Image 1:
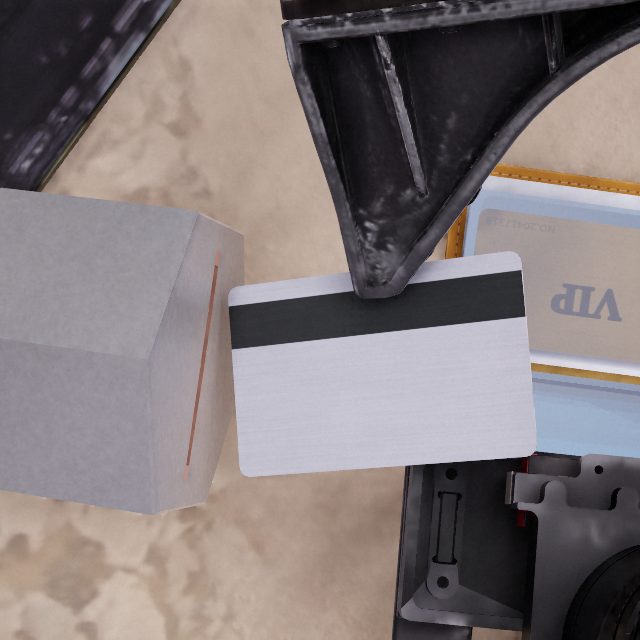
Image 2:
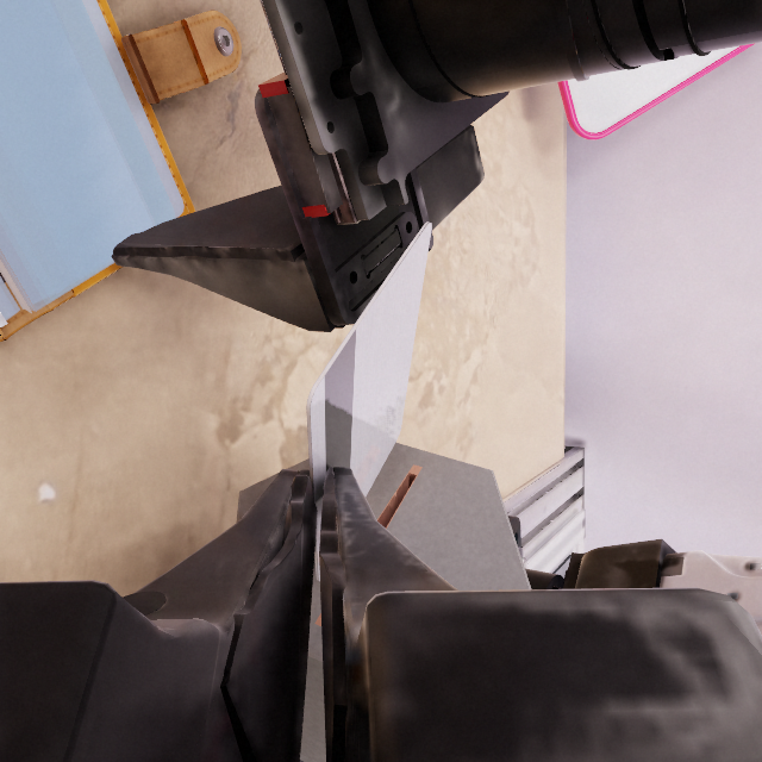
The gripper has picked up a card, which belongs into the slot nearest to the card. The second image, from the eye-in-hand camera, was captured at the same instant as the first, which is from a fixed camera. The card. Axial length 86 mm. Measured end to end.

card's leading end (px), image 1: (234, 382)
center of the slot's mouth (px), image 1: (202, 365)
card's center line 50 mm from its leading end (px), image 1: (400, 365)
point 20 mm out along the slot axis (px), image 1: (270, 375)
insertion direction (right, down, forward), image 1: [-0.97, -0.13, 0.22]
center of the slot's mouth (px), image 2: (374, 536)
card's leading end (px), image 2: (361, 502)
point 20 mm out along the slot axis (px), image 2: (372, 487)
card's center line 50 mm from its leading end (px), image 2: (368, 403)
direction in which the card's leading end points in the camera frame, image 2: [-0.06, 0.60, 0.79]
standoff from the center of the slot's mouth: 8 mm
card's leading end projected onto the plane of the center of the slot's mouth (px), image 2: (362, 522)
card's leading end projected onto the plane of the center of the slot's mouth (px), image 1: (206, 378)
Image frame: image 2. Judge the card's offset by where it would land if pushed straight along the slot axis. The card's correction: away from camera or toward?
Toward the camera.
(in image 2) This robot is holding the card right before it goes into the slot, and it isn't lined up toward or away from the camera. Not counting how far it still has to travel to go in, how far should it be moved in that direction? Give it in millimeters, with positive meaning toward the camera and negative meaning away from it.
+6 mm
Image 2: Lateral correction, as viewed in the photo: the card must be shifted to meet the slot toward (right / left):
Right
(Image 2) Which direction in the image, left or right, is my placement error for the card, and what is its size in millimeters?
Left, 3 mm
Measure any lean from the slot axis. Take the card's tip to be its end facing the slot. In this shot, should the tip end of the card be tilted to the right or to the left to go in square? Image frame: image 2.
It should be tilted to the right.
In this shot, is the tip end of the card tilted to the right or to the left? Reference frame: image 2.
It's tilted to the left.
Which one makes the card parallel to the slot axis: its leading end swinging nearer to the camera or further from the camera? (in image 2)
nearer
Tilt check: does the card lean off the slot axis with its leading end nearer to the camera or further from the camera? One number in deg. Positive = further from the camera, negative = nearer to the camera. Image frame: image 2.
16
